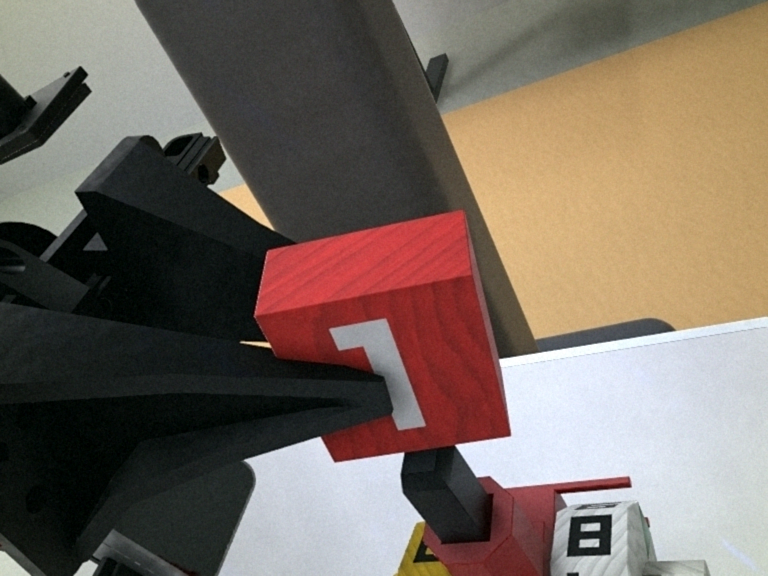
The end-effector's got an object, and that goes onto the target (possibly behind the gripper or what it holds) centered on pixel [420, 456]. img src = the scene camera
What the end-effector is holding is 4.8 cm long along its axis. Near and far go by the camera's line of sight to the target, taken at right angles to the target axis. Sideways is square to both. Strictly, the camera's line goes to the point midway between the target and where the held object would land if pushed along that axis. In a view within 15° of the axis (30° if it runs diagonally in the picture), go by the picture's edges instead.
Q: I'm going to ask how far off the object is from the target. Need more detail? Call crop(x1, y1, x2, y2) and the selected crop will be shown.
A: crop(260, 280, 540, 560)
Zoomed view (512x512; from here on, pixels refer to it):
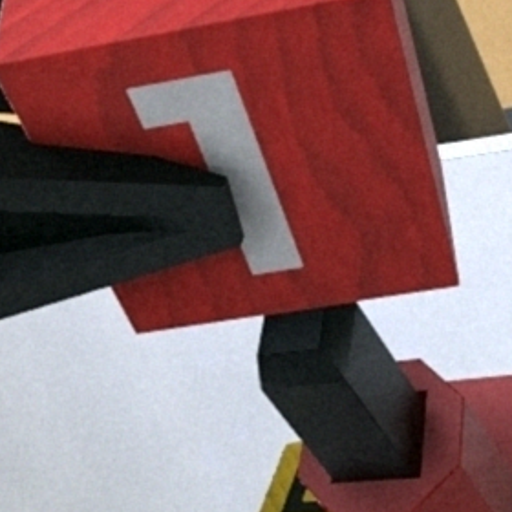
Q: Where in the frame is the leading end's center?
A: (291, 248)
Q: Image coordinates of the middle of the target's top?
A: (292, 323)
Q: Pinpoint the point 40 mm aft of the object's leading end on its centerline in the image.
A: (206, 21)
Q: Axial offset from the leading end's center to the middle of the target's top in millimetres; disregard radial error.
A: 6 mm
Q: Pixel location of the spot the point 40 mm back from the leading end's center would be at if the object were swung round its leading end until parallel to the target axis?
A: (139, 27)
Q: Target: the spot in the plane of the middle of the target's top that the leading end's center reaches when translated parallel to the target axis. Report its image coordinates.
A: (312, 278)
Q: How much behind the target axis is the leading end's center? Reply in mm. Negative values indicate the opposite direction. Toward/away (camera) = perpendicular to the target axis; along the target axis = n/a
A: 4
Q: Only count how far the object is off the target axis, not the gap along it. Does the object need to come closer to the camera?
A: Yes.
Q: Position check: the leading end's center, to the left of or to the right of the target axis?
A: right
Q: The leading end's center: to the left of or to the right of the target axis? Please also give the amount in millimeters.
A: right, 5 mm
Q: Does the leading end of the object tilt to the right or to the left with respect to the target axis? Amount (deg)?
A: left, 8.7°
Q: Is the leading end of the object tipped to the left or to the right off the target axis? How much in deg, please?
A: left, 8.7°
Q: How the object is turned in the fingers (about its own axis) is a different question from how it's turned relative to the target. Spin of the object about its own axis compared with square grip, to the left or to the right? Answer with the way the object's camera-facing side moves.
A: right
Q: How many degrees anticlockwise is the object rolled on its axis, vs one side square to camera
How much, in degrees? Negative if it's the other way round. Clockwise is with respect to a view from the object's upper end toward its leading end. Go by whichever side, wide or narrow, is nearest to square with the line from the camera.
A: -14.7
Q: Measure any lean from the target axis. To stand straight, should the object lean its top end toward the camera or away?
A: away
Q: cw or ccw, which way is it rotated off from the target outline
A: ccw
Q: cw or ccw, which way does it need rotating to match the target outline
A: cw
